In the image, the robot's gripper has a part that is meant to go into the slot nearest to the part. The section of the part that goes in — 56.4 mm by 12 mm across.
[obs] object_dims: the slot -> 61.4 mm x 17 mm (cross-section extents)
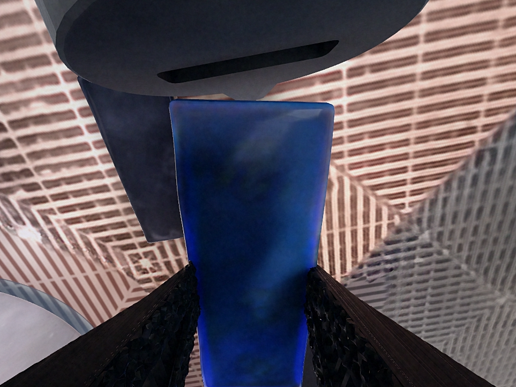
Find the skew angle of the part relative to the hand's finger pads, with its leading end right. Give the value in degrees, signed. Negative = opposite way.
0

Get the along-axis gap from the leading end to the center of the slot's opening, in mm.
12.8 mm

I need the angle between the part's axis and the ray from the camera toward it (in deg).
82 degrees

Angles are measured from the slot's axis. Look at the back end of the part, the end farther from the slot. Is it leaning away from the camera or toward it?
Toward it

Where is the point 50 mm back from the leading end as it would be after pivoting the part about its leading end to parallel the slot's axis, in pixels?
[273, 229]

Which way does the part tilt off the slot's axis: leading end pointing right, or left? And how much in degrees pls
right, 10 degrees

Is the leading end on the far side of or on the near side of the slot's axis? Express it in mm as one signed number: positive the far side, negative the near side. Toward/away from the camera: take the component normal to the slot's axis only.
-7.7

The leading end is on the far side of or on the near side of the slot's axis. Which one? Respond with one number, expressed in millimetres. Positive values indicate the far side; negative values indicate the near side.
-7.7

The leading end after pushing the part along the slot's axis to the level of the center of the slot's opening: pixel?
[245, 57]

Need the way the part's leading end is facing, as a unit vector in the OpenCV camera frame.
[0.02, -0.94, -0.33]

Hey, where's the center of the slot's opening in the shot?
[247, 64]

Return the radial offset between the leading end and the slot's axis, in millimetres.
7.7 mm
